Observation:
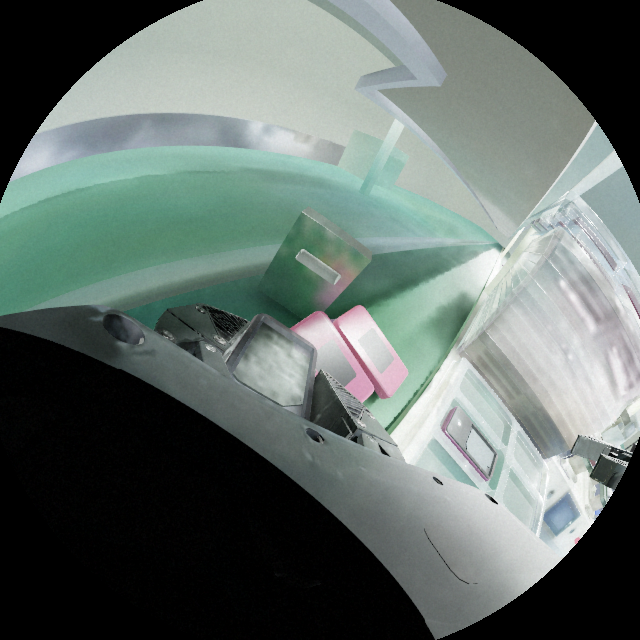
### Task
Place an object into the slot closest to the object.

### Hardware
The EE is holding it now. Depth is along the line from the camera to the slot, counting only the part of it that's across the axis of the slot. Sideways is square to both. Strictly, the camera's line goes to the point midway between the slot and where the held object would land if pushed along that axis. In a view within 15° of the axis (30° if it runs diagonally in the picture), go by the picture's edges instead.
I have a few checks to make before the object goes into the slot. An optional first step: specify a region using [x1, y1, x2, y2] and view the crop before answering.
[150, 210, 410, 470]
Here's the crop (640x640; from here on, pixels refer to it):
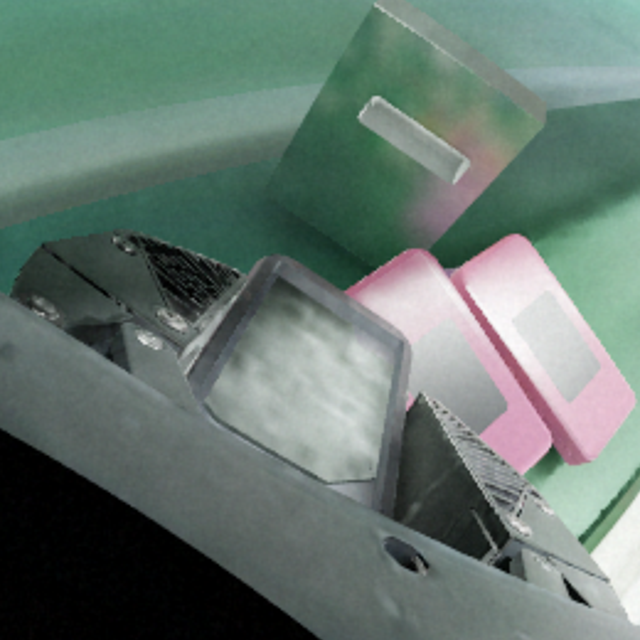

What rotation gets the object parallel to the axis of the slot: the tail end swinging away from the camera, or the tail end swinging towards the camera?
away

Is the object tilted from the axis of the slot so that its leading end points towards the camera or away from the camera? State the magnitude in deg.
17° away

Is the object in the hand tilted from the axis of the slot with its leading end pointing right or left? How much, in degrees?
3° left

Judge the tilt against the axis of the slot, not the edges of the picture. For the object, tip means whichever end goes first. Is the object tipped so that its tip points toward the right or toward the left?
Its tip points toward the left.
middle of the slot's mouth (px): (414, 140)
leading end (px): (333, 308)
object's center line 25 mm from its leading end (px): (315, 354)
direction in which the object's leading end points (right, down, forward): [0.06, -0.44, 0.90]
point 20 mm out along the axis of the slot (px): (403, 161)
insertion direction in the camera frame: [0.24, -0.63, 0.74]
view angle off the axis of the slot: 31°
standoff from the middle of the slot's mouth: 114.1 mm
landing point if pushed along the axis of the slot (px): (420, 139)
